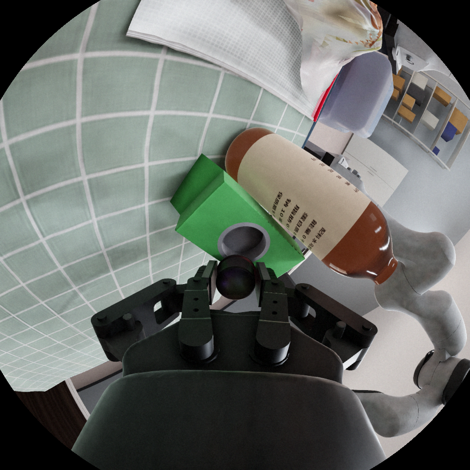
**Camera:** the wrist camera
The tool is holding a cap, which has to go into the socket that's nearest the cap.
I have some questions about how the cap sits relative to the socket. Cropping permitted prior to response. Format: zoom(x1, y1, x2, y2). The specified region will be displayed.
zoom(200, 190, 300, 290)
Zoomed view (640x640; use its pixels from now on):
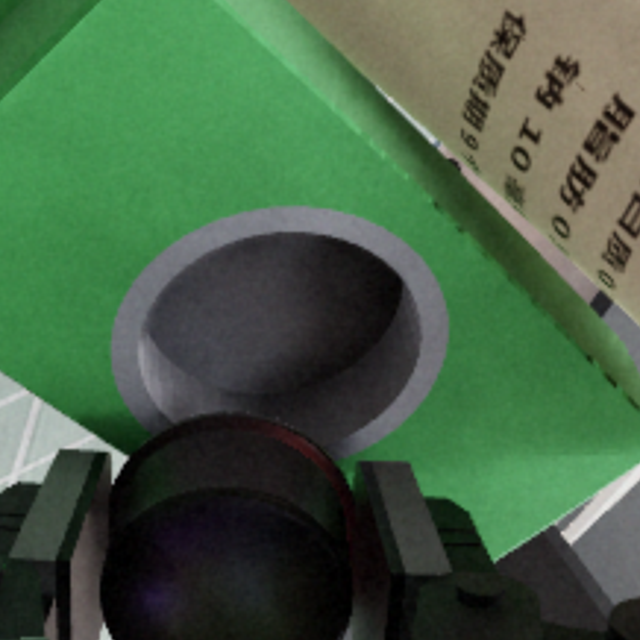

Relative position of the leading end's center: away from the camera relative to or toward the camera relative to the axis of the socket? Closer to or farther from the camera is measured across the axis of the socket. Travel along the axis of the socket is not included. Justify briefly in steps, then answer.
Leading end at [231, 525], socket at [281, 351]
Gap along the axis ≈ 6.6 mm
Pushed straight in, it lands at [228, 490]
Its miss has a component of 131.2 px away from the camera
Scale that way ≈ 5.6 px/mm
Offset = 131.2 / 5.6 = 23.4 mm
Answer: Away

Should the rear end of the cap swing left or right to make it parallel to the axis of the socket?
Right

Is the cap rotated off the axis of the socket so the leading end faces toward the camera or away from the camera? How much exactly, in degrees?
Away, 20°

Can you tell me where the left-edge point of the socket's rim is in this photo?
[140, 369]

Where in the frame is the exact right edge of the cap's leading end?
[357, 513]

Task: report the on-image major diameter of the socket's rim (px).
284 px

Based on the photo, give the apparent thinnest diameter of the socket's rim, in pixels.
219 px

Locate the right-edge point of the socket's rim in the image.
[422, 333]

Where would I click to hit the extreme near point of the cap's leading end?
[218, 410]

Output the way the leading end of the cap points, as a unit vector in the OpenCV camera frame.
[0.04, -0.29, 0.96]

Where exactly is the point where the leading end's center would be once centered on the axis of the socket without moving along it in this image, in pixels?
[287, 385]
